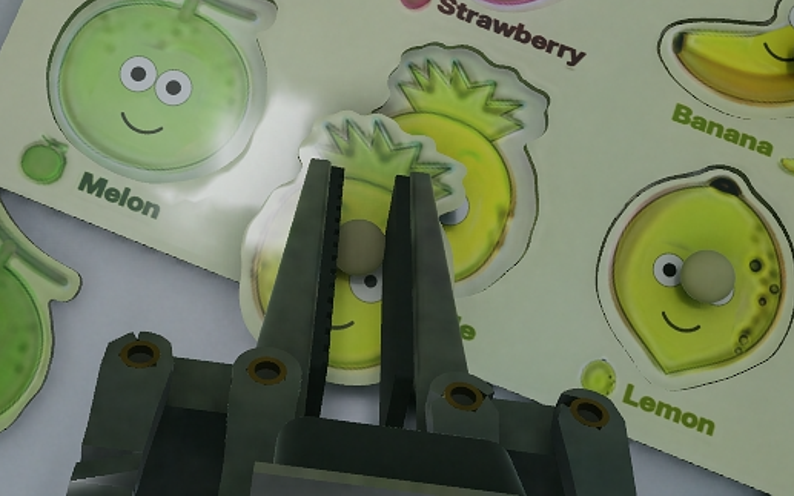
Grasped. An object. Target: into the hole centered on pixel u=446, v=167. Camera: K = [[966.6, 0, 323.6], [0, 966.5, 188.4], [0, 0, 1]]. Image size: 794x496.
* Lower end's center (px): [354, 245]
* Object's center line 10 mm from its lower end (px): [357, 241]
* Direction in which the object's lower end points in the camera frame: [-0.04, 0.16, 0.99]
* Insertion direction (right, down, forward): [-0.04, 0.15, 0.99]
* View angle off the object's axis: 7°

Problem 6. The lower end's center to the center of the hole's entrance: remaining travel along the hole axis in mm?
Can't tell exactly when looking along the axis: roughly 5 to 31 mm. A look from the side would help.
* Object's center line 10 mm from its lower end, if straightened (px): [357, 241]
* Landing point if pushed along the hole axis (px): [351, 249]

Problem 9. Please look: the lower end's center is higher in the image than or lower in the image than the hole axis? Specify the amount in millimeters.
20.6 mm lower

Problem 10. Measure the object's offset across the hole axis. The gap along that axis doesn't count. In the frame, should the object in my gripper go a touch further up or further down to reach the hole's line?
up

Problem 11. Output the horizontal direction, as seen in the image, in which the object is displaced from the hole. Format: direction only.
left

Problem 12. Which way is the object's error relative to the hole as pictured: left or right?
Left
